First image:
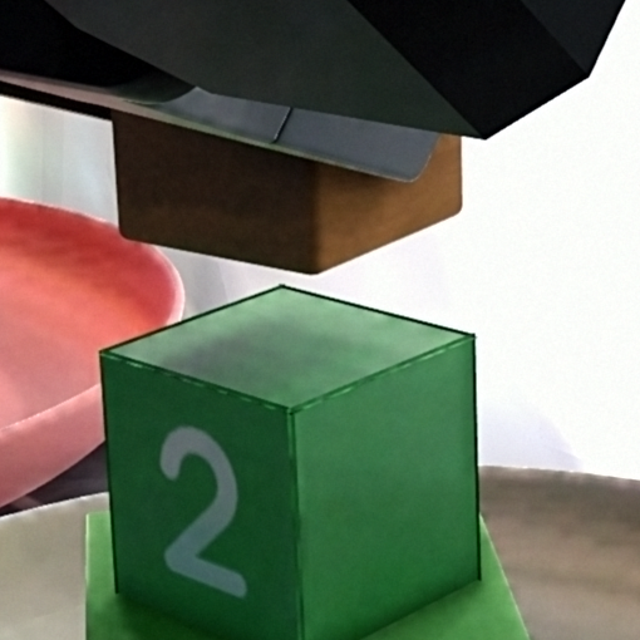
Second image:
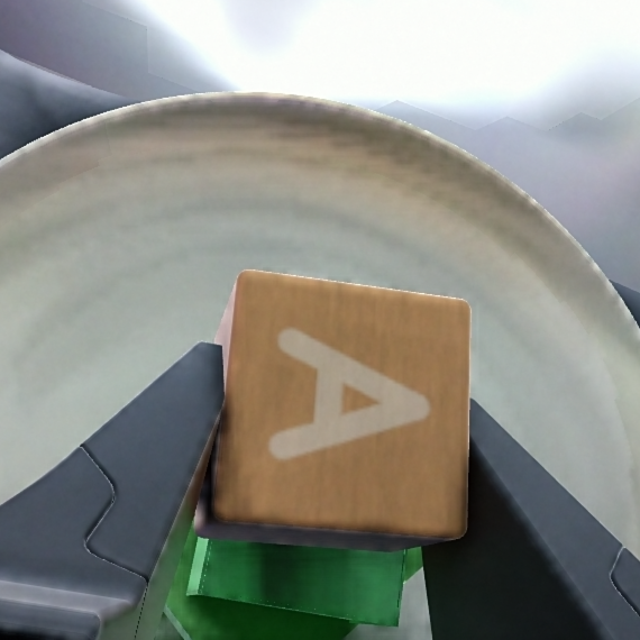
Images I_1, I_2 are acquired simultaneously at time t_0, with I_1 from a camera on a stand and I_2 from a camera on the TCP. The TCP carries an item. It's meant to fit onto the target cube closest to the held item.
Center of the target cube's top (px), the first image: (286, 344)
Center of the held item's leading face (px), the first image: (291, 228)
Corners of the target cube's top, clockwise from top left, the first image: (93, 353), (282, 285), (480, 335), (290, 413)
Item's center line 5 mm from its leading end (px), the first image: (290, 186)
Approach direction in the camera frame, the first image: [0.07, 0.95, 0.31]
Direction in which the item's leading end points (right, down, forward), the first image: [0.06, 0.95, 0.31]
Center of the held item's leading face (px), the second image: (304, 442)
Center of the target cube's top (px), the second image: (317, 506)
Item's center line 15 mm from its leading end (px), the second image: (327, 422)
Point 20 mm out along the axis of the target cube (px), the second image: (346, 492)
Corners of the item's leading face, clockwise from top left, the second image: (214, 333), (405, 357), (397, 553), (191, 538)
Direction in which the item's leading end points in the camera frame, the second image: [-0.25, 0.29, 0.92]
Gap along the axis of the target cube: 11.1 mm
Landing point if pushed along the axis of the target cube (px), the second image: (291, 454)
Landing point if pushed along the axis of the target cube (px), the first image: (295, 319)
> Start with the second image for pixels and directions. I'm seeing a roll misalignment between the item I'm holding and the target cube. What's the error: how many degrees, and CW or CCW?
6° CCW
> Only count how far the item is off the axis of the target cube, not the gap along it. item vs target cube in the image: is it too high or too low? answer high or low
high
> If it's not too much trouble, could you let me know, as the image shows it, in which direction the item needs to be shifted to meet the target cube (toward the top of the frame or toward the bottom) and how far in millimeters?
Toward the bottom of the frame, 8.0 mm
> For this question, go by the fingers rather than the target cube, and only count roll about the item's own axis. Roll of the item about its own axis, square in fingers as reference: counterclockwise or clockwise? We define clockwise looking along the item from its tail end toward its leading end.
Counterclockwise
